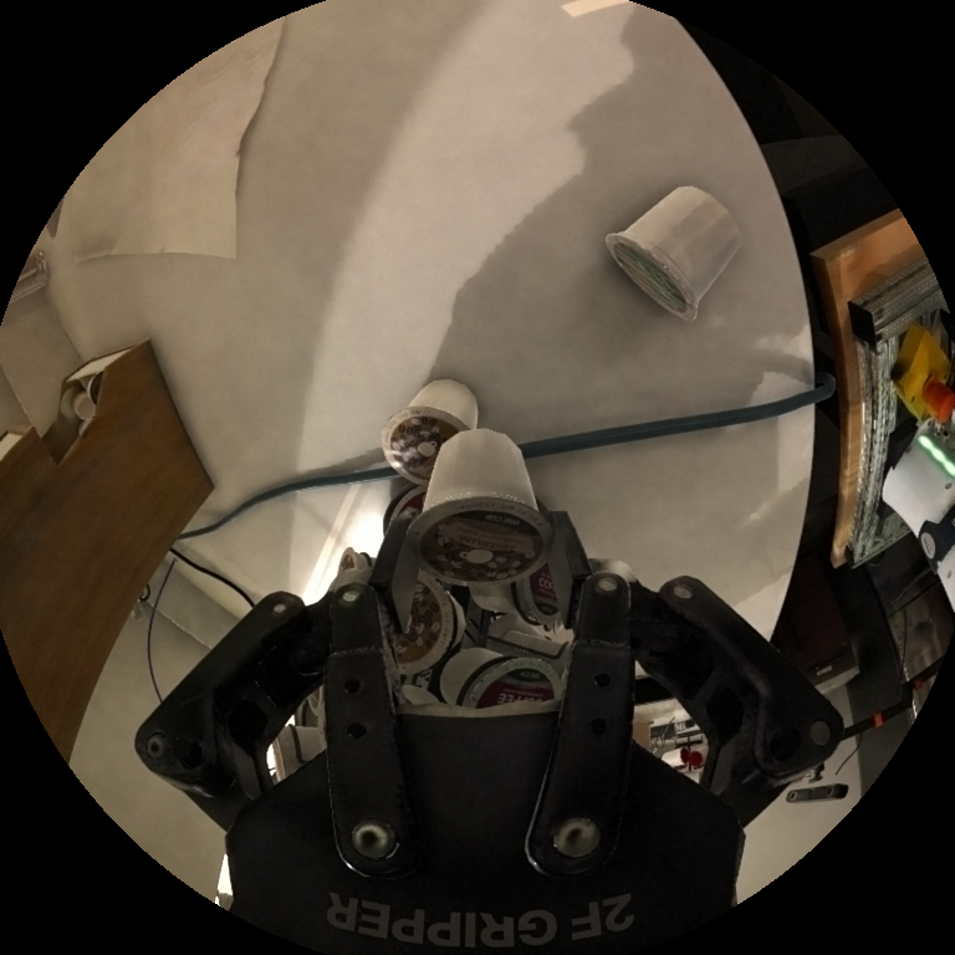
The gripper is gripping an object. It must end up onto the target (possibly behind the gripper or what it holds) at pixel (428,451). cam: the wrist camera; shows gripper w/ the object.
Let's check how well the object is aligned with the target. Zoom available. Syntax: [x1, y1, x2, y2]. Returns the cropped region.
[240, 310, 660, 730]
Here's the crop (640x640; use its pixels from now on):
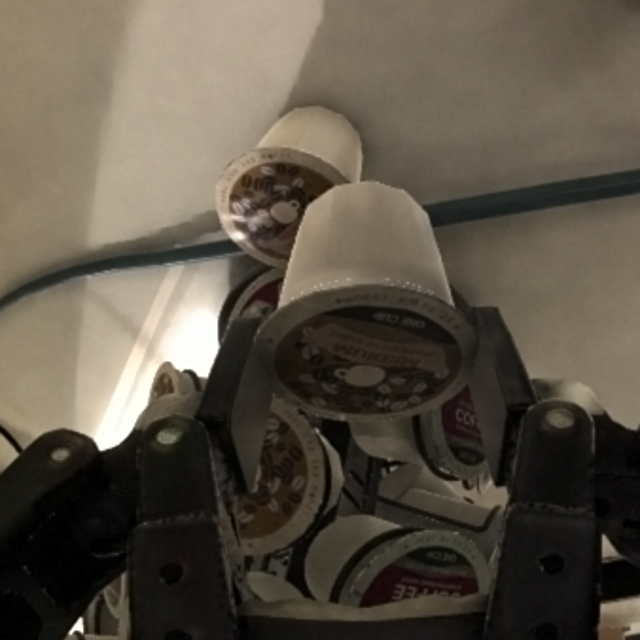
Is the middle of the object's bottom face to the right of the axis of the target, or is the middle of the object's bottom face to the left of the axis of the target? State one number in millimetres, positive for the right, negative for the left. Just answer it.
23.9
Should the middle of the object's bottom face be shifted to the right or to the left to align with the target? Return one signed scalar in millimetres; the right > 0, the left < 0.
-23.9
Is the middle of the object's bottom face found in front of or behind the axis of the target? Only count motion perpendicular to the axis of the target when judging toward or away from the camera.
in front
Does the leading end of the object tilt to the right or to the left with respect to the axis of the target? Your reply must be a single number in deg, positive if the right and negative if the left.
-8
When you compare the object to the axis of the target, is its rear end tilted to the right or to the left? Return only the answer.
right
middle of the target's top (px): [286, 216]
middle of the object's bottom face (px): [364, 234]
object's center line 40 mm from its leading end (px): [366, 348]
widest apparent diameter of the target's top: 154 px
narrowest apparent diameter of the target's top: 118 px
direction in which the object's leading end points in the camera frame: [-0.01, -0.67, 0.74]
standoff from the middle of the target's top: 17.4 mm
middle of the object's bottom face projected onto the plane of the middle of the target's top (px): [372, 198]
